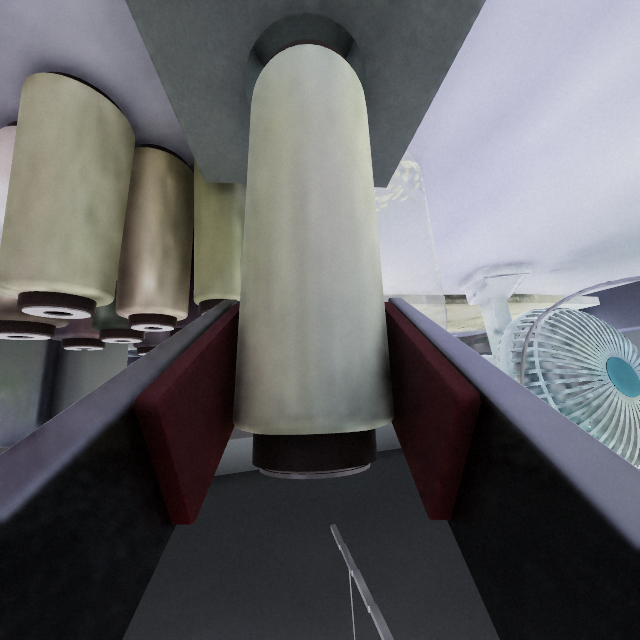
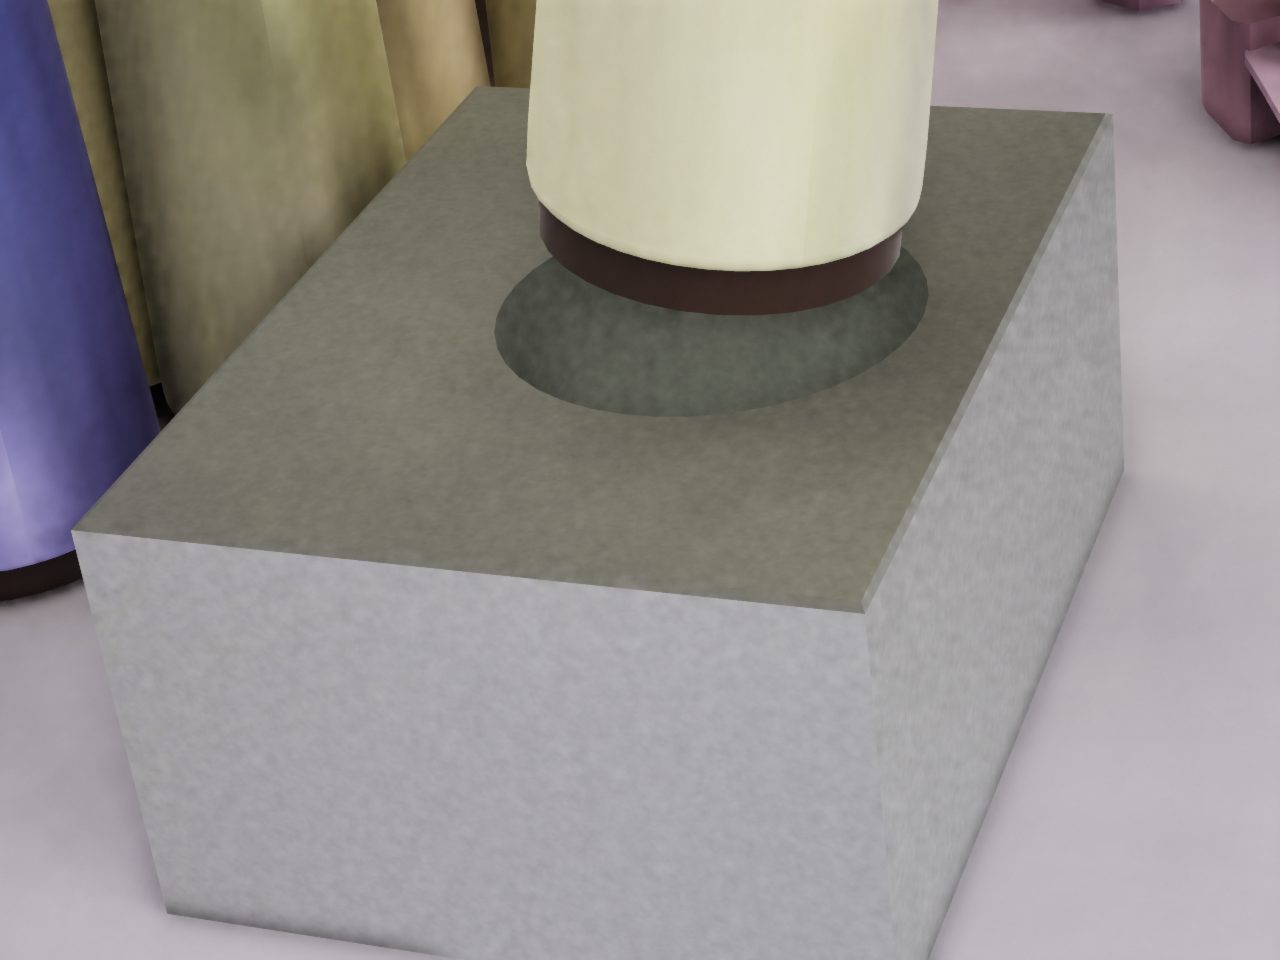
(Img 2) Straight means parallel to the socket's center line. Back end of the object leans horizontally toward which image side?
Right

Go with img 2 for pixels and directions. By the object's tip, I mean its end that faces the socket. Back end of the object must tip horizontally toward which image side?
Left

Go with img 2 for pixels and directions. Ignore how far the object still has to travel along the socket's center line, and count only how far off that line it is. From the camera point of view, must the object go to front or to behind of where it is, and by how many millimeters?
To behind, 1 mm

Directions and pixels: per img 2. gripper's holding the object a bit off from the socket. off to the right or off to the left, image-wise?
to the right
